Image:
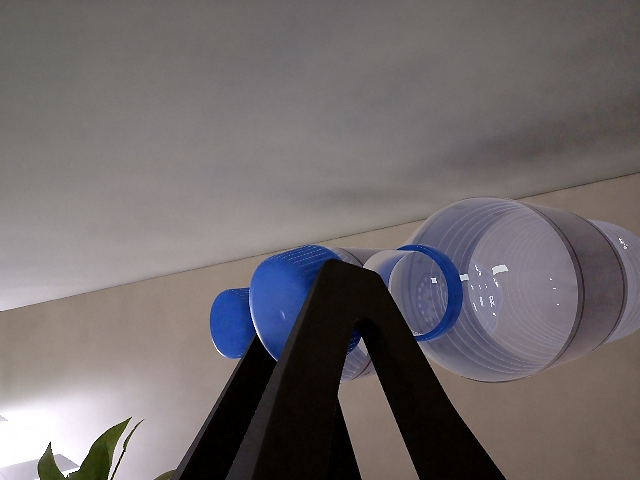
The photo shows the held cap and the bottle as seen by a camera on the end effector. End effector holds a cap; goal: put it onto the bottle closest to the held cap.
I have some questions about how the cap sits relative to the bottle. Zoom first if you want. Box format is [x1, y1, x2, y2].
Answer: [260, 170, 500, 410]
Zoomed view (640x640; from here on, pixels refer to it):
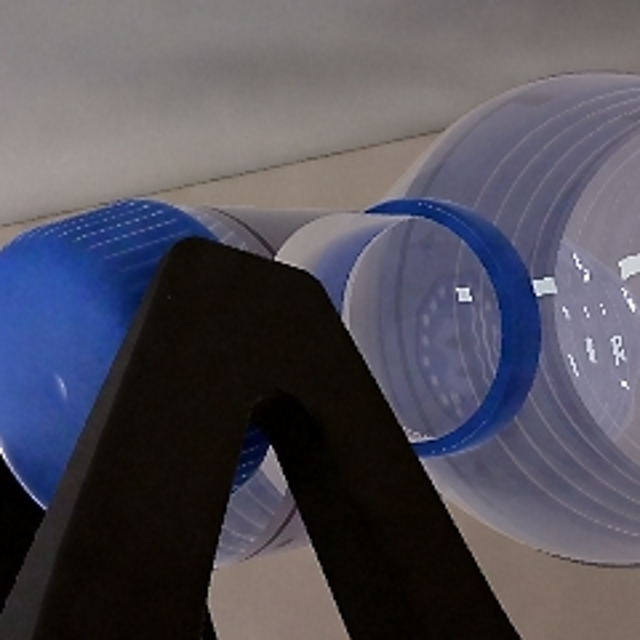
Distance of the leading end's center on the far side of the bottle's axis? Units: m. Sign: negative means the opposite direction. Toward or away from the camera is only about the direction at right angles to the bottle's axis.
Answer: 0.0017
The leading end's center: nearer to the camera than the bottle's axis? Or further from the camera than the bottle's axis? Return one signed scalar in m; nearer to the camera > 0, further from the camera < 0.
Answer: -0.0017
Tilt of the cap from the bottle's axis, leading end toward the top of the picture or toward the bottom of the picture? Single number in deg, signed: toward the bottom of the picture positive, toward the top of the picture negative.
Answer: -12
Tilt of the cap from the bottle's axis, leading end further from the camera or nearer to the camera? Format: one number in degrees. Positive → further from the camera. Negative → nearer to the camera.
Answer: -4
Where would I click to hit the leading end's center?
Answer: (165, 349)
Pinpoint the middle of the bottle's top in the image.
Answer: (343, 331)
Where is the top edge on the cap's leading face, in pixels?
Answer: (129, 199)
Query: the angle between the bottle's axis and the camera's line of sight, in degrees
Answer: 39
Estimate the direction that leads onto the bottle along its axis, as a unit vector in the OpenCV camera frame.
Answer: [0.73, 0.04, 0.68]
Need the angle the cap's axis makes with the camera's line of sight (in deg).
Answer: 52
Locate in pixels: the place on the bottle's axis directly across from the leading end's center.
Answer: (177, 342)
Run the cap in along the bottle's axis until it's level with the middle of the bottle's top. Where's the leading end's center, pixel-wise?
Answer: (332, 337)
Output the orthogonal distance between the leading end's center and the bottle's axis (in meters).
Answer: 0.0018
